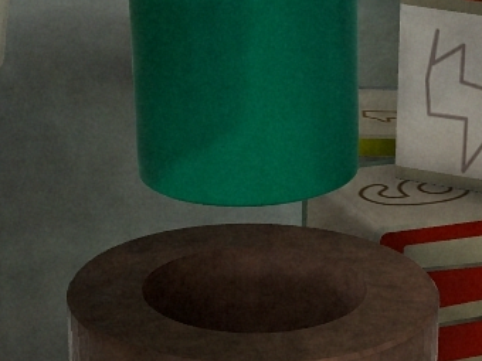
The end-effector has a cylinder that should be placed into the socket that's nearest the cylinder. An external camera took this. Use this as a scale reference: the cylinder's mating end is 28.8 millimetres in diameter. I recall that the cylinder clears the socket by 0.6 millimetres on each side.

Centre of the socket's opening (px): (255, 287)
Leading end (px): (249, 170)
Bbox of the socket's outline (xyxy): [141, 246, 366, 333]
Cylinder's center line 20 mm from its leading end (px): (243, 18)
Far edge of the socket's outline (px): (255, 246)
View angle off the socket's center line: 67 deg
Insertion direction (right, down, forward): [-0.06, 0.90, 0.43]
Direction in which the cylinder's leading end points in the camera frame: [-0.02, 0.90, 0.43]
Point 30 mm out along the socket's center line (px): (255, 69)
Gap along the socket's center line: 16.5 mm
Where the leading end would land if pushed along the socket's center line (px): (249, 288)
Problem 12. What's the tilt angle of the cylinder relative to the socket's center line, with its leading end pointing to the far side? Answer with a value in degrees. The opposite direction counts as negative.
0
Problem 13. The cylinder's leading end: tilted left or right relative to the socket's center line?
Right
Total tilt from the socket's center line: 2 deg
